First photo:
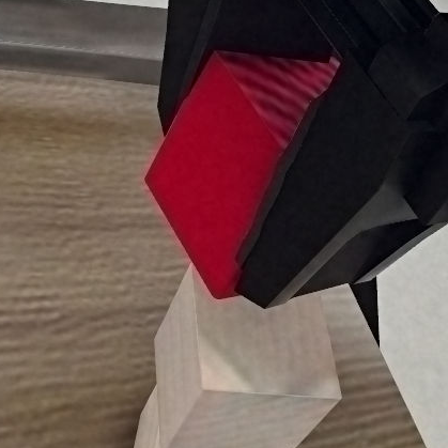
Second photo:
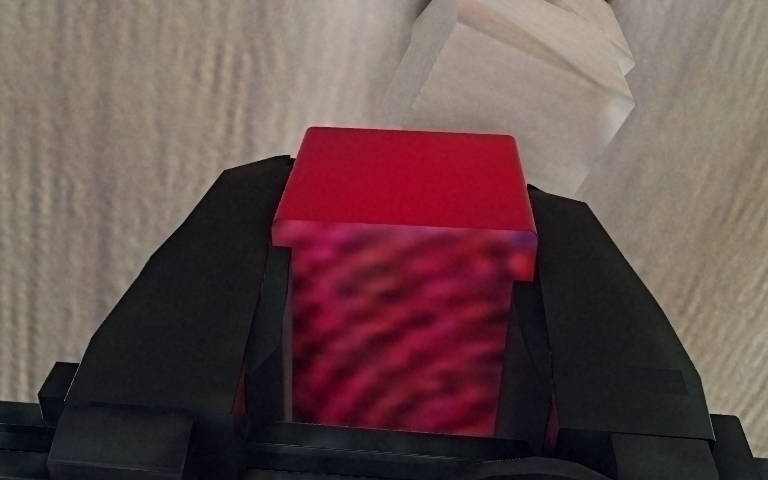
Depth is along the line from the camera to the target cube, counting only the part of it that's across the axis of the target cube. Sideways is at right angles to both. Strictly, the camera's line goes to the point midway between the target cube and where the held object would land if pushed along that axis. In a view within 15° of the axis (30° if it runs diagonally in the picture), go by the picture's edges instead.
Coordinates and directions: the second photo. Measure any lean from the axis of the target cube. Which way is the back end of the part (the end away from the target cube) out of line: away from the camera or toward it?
Toward it

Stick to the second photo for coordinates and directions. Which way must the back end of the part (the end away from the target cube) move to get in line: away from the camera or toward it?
Away from the camera

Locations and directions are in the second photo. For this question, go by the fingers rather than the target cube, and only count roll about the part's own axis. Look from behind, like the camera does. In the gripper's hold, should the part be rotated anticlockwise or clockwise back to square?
It should be rotated clockwise by 2 degrees.

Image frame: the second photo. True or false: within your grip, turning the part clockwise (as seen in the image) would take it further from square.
False

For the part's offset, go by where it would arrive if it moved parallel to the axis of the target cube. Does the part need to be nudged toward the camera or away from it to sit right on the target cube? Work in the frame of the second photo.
Toward it

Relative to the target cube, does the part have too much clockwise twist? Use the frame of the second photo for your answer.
No.

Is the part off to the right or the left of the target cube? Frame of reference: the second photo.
It's off to the left.

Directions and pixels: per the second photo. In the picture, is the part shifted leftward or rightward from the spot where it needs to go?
It's shifted leftward.

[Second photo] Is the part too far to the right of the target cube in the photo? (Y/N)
N
